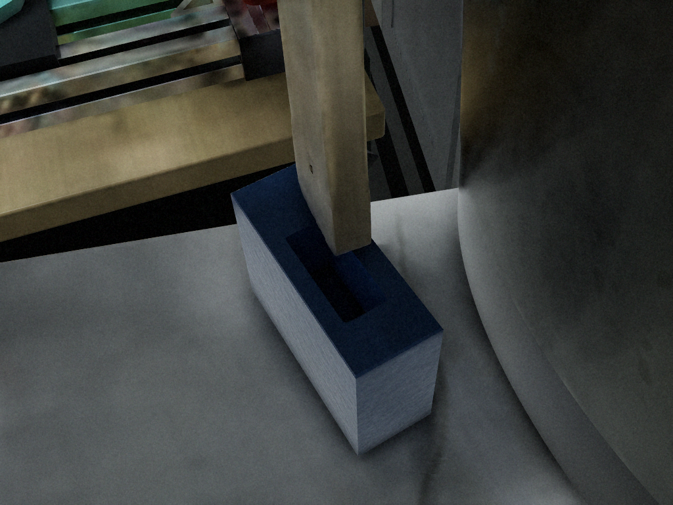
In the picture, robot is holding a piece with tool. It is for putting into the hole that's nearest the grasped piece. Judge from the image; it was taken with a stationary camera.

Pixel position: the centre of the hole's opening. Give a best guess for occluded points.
(335, 268)

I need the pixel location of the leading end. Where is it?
(334, 218)

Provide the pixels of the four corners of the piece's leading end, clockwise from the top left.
(299, 190), (333, 179), (370, 248), (334, 260)

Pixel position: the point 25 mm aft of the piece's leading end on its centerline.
(329, 142)

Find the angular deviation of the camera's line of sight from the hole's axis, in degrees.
34.5°

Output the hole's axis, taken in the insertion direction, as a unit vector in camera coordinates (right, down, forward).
[0.04, 0.58, 0.81]

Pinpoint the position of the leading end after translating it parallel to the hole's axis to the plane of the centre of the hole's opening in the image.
(334, 227)

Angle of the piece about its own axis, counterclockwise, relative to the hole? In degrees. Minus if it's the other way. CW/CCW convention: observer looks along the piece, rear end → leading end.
-8.6

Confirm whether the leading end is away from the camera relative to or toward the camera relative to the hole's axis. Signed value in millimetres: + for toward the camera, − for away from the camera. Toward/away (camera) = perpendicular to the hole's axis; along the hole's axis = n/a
-11

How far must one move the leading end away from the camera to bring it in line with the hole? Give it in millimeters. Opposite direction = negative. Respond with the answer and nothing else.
-11

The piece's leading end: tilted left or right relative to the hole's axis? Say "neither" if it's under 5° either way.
neither
